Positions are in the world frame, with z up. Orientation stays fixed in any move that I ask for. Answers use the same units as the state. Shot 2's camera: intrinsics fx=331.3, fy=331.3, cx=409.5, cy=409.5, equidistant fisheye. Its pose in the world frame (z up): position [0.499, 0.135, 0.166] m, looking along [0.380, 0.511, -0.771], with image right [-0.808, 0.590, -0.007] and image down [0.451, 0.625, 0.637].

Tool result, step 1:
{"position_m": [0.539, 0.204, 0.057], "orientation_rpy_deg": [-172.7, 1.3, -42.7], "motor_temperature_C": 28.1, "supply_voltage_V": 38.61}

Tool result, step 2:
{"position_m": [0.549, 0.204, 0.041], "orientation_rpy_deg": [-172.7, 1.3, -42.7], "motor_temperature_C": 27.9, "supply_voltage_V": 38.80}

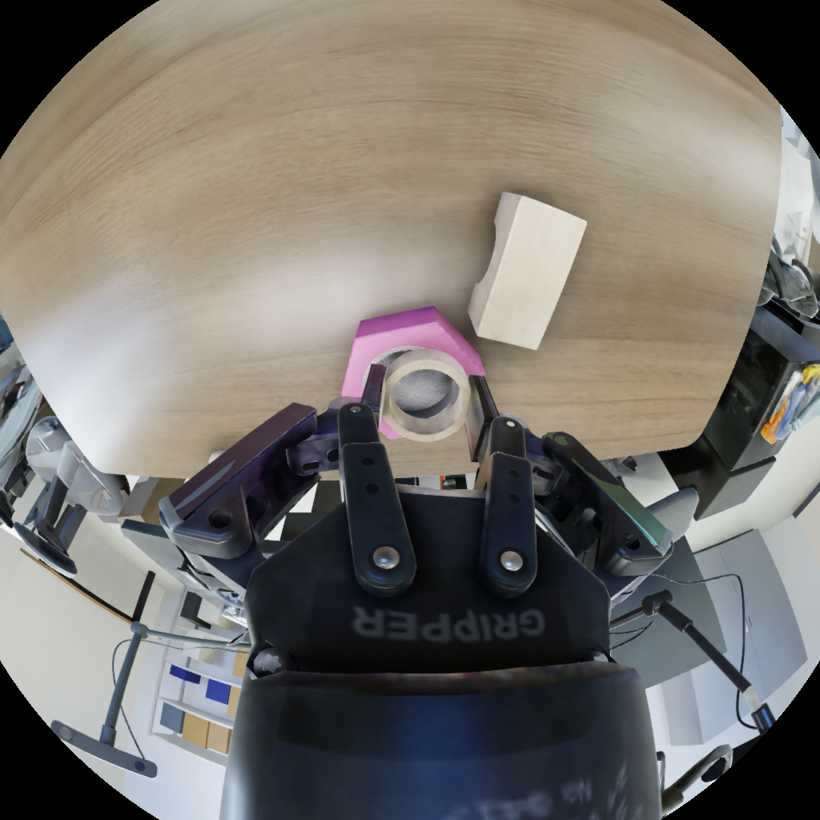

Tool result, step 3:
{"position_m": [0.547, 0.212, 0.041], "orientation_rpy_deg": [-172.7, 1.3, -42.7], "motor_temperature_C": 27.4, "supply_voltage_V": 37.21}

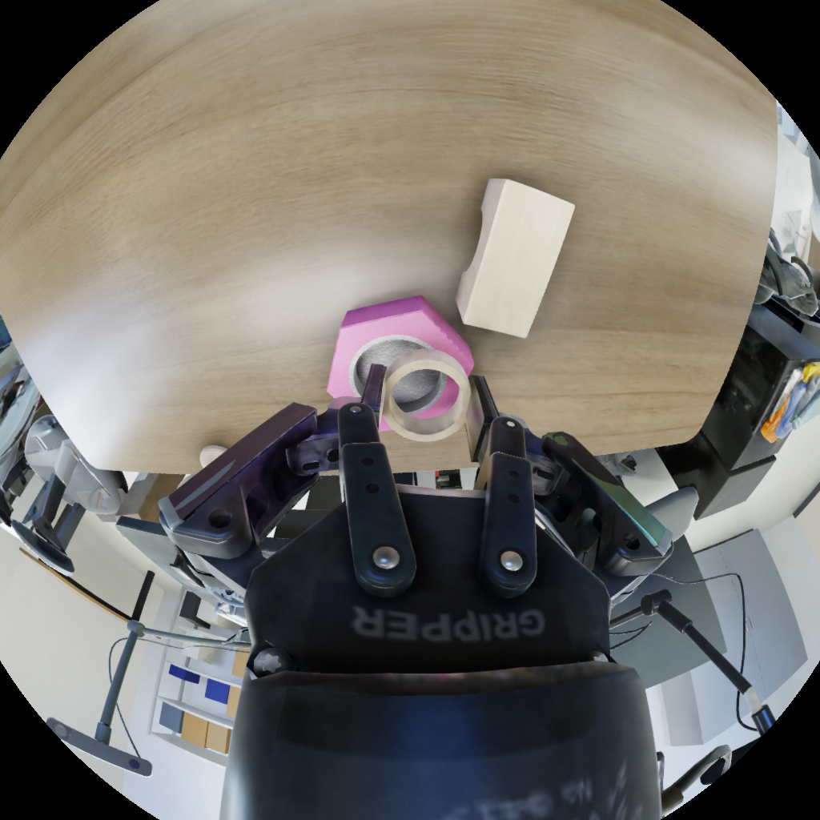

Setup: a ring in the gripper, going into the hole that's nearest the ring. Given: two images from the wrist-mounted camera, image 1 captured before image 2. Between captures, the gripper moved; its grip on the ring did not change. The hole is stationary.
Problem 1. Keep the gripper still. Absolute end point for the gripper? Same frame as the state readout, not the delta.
[0.547, 0.212, 0.041]

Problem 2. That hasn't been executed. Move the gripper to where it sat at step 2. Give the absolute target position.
[0.549, 0.204, 0.041]

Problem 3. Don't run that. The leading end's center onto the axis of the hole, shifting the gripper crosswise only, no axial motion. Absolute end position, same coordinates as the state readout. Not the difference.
[0.557, 0.202, 0.041]
